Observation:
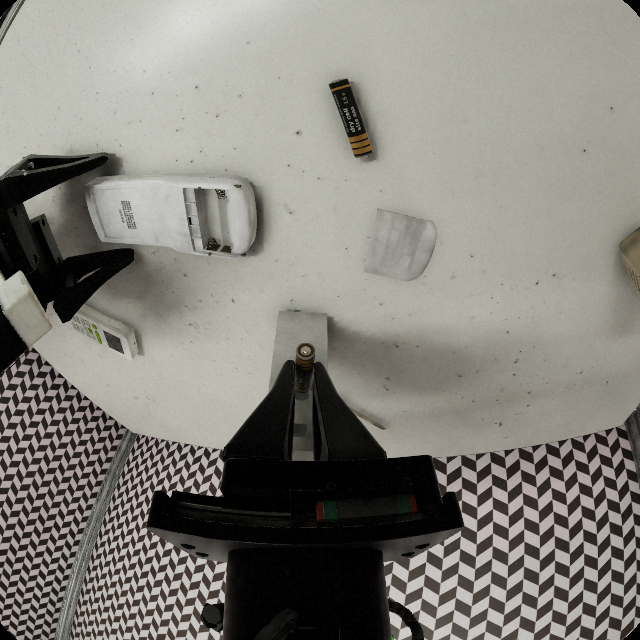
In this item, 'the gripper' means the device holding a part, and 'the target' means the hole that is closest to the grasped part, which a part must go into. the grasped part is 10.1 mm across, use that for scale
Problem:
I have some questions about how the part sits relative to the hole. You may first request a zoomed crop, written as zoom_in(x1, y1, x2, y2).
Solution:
zoom_in(250, 320, 350, 420)
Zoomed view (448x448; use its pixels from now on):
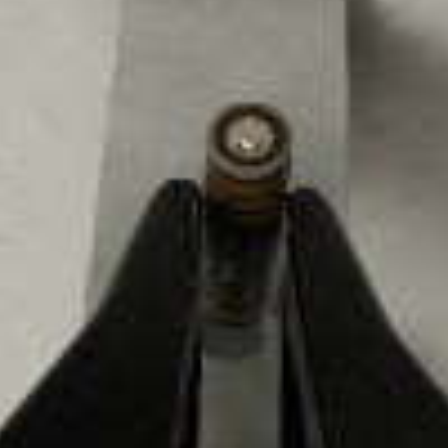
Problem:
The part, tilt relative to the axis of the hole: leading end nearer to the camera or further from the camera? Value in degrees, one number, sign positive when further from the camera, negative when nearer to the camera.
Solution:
+5
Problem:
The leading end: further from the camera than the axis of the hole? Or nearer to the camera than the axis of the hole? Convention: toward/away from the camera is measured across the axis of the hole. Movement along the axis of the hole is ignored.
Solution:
further
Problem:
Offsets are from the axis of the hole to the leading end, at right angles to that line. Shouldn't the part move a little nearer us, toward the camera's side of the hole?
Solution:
Yes
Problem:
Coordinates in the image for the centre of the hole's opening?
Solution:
(228, 323)
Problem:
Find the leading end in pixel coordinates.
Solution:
(236, 299)
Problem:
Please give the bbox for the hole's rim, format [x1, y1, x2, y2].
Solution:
[185, 286, 272, 361]
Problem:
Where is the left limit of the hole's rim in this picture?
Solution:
(185, 320)
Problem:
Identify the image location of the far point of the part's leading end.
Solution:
(237, 267)
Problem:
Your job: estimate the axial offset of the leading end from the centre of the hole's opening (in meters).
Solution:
0.002 m
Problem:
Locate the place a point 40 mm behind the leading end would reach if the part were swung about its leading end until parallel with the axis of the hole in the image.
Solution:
(245, 123)
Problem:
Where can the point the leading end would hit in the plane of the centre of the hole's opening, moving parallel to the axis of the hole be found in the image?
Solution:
(235, 306)
